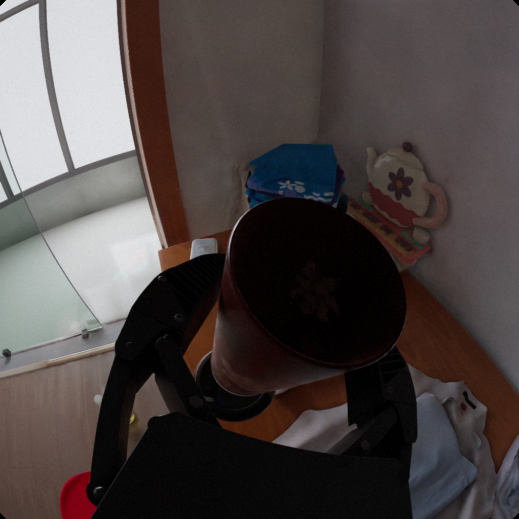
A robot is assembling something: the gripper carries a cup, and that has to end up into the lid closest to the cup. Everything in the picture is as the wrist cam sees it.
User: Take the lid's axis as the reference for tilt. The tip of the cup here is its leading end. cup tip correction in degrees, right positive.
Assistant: 13

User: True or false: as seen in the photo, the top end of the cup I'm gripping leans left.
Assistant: False

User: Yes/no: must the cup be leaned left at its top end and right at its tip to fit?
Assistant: yes

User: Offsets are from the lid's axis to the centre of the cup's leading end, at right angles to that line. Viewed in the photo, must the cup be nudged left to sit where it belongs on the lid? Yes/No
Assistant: Yes

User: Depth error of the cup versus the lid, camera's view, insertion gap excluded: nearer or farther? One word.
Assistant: farther

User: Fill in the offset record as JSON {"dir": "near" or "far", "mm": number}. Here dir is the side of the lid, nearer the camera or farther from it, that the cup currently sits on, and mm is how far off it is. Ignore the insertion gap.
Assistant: {"dir": "far", "mm": 3.9}

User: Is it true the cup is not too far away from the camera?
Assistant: No

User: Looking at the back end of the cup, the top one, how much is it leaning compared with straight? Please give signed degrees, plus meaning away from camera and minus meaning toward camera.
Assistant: -14°

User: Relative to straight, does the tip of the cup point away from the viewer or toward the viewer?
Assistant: away
